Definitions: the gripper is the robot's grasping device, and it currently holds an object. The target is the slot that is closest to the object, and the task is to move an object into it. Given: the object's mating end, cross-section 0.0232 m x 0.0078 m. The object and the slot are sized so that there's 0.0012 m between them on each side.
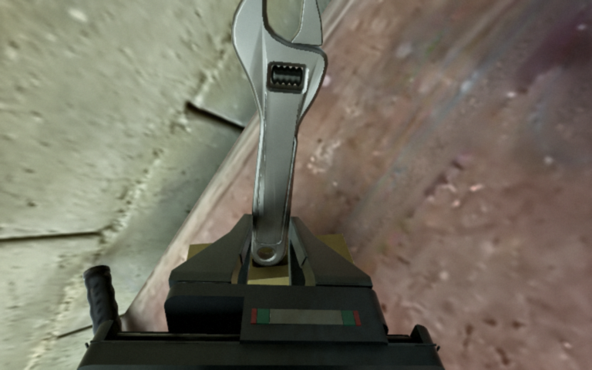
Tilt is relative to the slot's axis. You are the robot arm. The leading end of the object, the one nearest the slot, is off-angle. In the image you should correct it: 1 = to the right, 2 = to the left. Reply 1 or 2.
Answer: 1

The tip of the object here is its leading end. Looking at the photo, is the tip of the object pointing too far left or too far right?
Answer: It's pointing too far left.

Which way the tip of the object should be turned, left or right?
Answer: It should be turned to the right.

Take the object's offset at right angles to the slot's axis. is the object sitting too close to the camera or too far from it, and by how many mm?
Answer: too close to the camera, 4.7 mm

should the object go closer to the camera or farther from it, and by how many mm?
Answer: farther from the camera, 4.7 mm

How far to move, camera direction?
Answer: 4.7 mm away from the camera.

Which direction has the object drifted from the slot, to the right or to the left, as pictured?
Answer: It has drifted to the left.

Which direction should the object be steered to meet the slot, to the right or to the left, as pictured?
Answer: It should be steered to the right.

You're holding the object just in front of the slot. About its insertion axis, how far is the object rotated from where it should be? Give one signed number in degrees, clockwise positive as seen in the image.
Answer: +5°

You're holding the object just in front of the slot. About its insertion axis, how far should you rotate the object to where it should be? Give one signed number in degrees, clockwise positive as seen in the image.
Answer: -5°

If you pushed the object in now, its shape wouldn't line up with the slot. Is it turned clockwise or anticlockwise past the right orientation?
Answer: It's turned clockwise past it.
